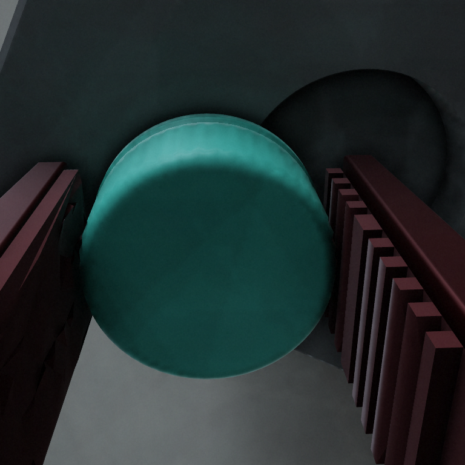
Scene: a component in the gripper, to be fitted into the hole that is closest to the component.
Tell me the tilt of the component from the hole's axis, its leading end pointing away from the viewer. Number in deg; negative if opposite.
+1

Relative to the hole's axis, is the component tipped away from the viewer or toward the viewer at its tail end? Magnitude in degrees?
Toward, 1°

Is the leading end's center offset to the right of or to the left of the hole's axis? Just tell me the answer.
Left

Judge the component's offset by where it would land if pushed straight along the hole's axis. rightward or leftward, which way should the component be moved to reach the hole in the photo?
rightward

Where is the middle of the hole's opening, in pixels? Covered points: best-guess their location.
(355, 191)

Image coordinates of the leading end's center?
(208, 223)

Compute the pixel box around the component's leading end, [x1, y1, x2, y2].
[95, 114, 317, 317]

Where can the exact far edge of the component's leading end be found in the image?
(241, 312)

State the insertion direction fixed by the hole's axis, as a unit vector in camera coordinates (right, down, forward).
[-0.04, -0.42, 0.90]

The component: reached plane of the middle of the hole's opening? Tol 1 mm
Yes

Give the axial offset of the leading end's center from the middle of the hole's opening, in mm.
1 mm

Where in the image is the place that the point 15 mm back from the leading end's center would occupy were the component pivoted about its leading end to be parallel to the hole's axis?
(208, 272)

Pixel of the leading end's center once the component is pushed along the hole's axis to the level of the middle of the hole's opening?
(208, 221)

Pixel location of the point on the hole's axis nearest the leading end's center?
(357, 193)

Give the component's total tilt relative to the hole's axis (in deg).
1°
